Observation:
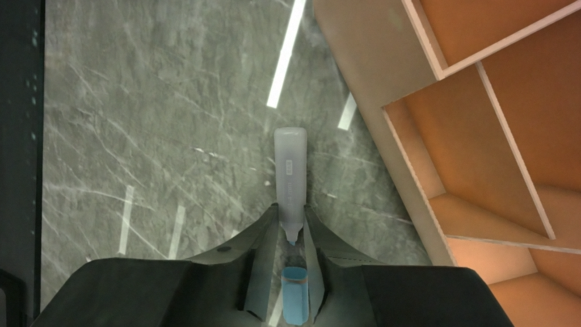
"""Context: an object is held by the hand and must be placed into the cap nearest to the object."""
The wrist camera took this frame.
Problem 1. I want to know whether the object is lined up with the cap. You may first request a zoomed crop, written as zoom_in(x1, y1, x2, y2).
zoom_in(230, 190, 340, 300)
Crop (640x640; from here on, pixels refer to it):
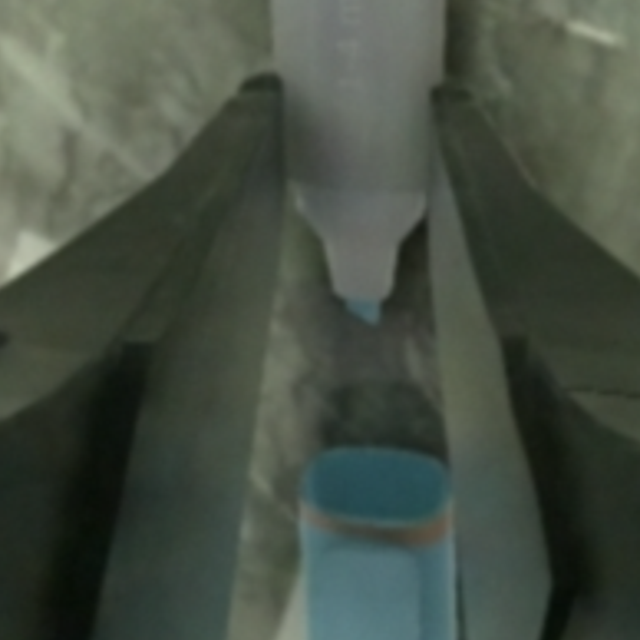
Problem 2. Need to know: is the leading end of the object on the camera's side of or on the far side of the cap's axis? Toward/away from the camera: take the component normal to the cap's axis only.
far side
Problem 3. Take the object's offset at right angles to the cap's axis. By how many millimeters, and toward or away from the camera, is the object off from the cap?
2 mm away from the camera.
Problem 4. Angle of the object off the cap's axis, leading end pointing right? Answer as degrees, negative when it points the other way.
-1
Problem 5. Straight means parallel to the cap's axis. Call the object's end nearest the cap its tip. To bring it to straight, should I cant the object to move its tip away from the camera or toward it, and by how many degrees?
Tip toward the camera, 10°
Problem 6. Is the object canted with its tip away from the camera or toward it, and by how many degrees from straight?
Tip away from the camera, 10°
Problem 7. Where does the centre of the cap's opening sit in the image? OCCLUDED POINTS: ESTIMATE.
x=376, y=484
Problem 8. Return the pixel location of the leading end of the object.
x=368, y=319
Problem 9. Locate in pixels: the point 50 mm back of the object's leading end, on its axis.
x=364, y=20
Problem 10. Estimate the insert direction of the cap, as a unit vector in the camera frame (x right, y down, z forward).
[0.04, 0.99, 0.14]
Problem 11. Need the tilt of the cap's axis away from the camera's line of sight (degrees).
50 degrees
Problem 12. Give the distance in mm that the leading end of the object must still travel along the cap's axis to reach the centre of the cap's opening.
26 mm
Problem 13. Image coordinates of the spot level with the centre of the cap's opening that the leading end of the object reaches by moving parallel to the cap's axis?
x=374, y=473
